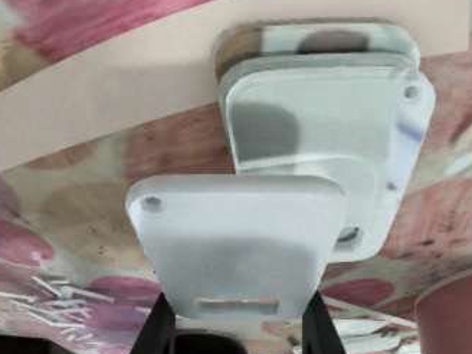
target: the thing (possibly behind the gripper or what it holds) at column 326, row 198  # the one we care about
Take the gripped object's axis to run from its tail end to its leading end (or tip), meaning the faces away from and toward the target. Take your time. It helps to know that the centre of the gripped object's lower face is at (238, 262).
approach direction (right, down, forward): [0.04, -0.82, 0.58]

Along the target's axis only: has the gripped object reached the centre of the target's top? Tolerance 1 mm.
no
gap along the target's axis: 17 mm
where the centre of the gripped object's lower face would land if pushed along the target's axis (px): (238, 211)

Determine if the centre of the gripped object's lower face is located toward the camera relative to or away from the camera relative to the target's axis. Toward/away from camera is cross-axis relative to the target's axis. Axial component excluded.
away

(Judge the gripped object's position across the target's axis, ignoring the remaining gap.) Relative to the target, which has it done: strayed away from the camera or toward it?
away

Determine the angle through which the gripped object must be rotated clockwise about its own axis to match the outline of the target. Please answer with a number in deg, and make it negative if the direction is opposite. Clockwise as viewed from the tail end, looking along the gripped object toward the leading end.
-5

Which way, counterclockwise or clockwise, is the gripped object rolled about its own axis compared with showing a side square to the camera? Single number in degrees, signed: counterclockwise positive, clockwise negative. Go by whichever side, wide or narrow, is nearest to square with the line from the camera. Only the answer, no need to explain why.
1

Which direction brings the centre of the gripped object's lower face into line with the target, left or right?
right

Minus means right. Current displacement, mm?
26 mm

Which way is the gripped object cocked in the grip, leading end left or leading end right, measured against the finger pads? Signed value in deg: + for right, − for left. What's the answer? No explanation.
0

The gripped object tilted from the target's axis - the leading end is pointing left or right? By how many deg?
1° right
